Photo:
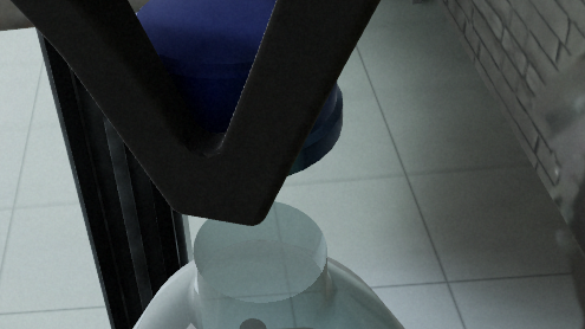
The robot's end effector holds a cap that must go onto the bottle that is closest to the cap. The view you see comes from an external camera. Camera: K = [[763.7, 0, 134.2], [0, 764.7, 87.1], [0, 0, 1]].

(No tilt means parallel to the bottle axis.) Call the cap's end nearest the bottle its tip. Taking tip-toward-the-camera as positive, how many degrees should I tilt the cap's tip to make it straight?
-4.9 degrees
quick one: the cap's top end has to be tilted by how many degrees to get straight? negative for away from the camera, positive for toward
+4.9°
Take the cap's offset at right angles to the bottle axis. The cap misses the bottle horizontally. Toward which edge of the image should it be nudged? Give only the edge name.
right
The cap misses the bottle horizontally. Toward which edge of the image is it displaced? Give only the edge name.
left
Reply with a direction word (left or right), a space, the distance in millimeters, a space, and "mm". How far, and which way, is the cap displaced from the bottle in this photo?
left 2.7 mm
